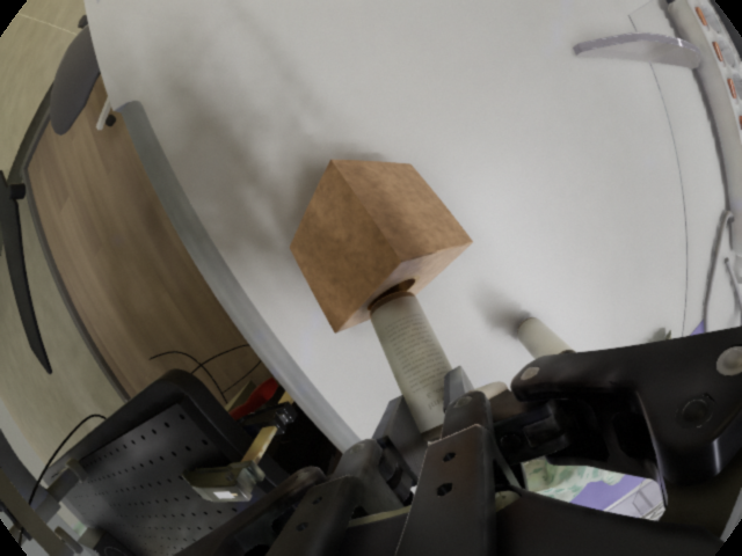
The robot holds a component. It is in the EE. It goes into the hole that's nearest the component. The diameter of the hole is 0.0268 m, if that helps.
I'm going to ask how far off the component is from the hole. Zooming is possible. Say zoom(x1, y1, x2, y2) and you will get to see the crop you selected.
zoom(300, 270, 490, 460)
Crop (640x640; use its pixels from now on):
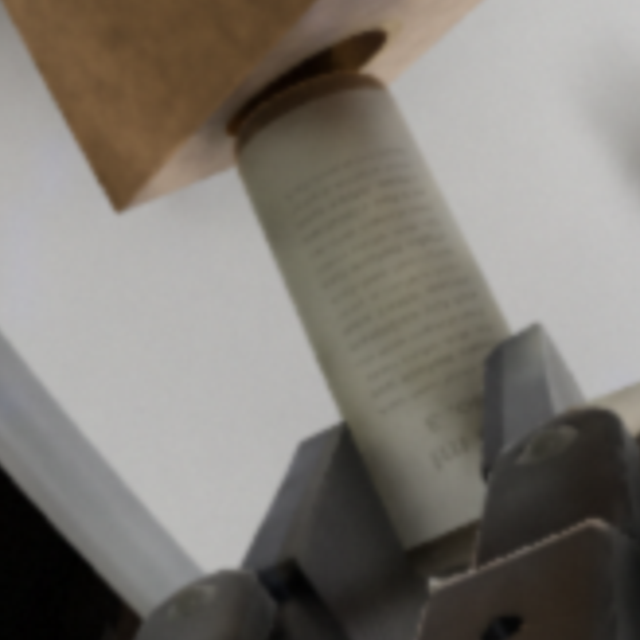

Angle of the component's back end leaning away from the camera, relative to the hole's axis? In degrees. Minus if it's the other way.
-14

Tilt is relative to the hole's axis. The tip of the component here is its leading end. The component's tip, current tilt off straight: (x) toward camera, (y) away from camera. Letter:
y

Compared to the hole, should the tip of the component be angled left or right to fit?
Left.

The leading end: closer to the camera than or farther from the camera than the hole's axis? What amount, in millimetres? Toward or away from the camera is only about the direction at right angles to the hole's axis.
Unclear from this view: somewhere between 10.0 mm closer and 1.0 mm farther. I'd look again from closer, or from another side.
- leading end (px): (307, 116)
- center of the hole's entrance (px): (307, 84)
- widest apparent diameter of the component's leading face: 167 px
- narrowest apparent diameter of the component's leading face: 71 px
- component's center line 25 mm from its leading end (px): (380, 274)
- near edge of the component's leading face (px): (288, 83)
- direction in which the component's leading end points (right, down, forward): [-0.35, -0.78, 0.51]
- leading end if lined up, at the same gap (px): (322, 107)
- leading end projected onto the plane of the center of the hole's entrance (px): (292, 92)
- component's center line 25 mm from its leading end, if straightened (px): (402, 269)
